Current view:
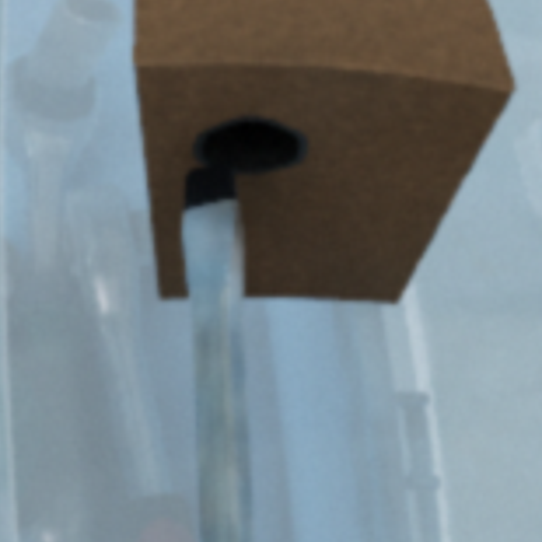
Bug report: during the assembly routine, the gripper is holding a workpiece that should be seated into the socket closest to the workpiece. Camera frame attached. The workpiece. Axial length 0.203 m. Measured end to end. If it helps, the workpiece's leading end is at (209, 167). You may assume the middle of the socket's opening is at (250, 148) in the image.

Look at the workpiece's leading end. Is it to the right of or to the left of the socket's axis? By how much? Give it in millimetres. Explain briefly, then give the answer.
Leading end at (209, 167), socket at (250, 148)
Gap along the axis ≈ 2.7 mm
Pushed straight in, it lands at (208, 150)
Its miss has a component of 42.7 px to the left
Scale that way ≈ 9.48 px/mm
Offset = 42.7 / 9.48 = 4.5 mm
=> 4.5 mm left
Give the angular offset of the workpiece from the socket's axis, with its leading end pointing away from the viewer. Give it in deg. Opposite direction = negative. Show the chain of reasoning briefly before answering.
Leading end at (209, 167)
30 mm back along its center line: (223, 405)
If it were straight, that would be at (220, 403)
The difference has a component of 1.5 px away from the viewer
At about 3.63 px/mm, that's 1.5 / 3.63 = 0.4 mm
Its back end leans asin(0.4 / 30) = 1° that way, so its leading end points toward the viewer
=> -1
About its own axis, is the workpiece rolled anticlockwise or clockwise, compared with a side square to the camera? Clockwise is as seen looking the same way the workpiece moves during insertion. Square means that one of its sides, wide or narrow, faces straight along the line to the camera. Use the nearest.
Anticlockwise
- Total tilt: 1°
